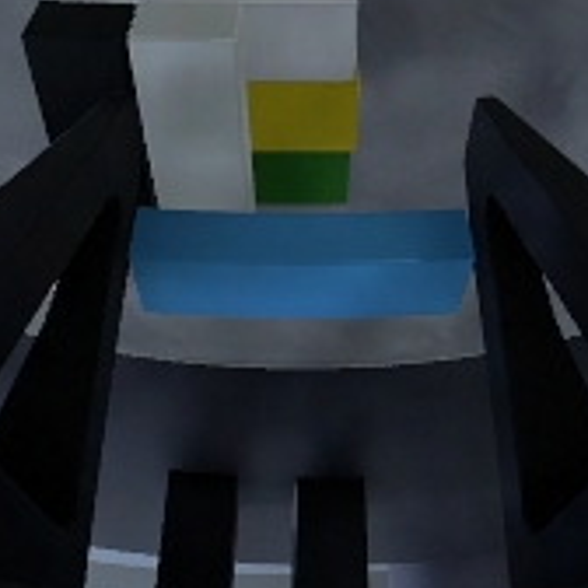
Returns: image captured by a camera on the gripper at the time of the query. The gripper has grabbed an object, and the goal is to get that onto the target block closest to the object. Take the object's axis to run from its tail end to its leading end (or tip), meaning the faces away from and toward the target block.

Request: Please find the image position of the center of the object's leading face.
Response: x=301, y=242
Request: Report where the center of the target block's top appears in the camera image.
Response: x=303, y=120
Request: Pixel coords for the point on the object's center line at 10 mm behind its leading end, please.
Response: x=301, y=292
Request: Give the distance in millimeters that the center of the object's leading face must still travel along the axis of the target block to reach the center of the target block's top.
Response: 20.5 mm
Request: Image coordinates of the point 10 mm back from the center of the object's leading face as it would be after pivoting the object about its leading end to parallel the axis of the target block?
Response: x=300, y=292
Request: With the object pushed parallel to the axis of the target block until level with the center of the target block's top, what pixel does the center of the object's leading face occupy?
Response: x=302, y=152
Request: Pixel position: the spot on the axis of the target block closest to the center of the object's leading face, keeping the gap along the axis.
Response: x=302, y=210
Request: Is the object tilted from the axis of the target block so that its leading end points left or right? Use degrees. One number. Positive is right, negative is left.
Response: -1
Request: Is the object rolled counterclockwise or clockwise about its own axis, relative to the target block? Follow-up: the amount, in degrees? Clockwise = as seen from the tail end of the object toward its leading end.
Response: Clockwise, 2°
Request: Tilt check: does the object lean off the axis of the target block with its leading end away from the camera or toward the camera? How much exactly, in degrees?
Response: 0°
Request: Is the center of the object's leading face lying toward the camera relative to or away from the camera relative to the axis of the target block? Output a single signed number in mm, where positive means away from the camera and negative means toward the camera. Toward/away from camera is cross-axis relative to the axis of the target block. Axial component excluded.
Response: 8.1
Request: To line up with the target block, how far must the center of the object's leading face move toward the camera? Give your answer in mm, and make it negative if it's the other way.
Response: 8.1
